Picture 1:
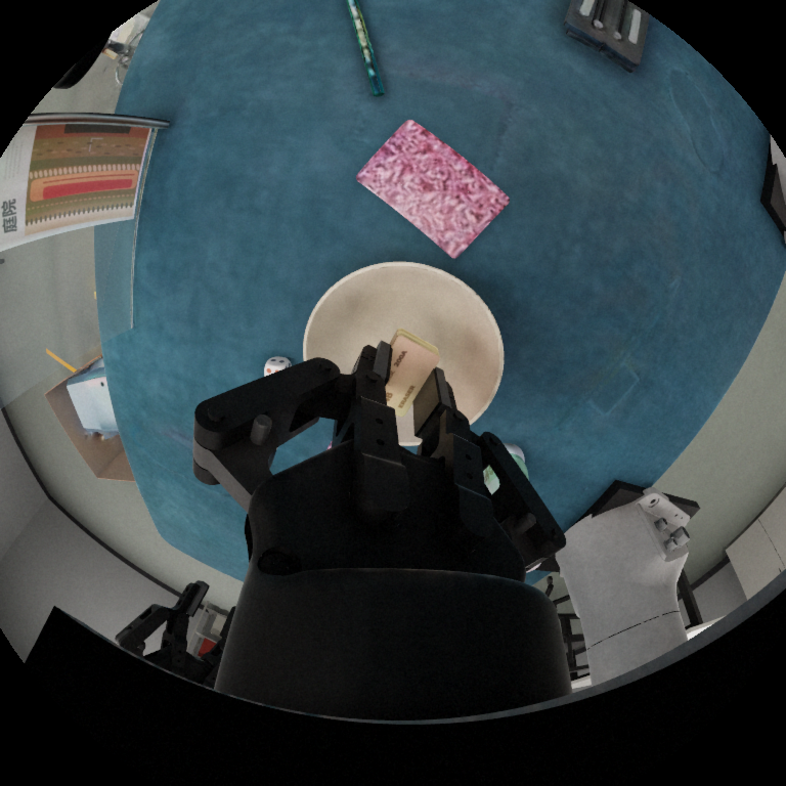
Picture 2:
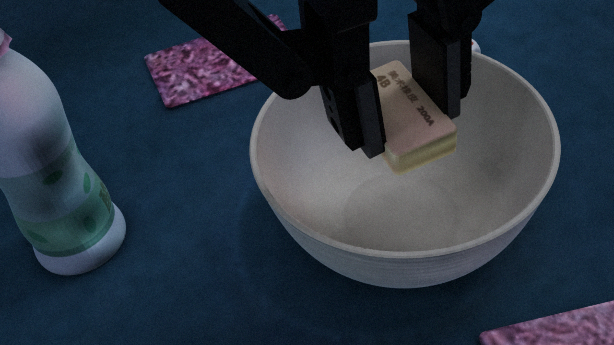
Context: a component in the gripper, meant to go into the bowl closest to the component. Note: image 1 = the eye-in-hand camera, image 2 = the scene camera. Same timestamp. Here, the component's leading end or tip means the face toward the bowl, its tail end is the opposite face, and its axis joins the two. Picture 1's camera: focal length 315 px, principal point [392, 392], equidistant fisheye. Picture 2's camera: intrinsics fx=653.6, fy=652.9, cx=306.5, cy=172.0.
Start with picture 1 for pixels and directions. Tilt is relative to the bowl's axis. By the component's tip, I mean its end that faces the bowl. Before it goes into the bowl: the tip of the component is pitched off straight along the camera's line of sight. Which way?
Away from the lens
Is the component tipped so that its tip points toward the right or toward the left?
Its tip points toward the left.
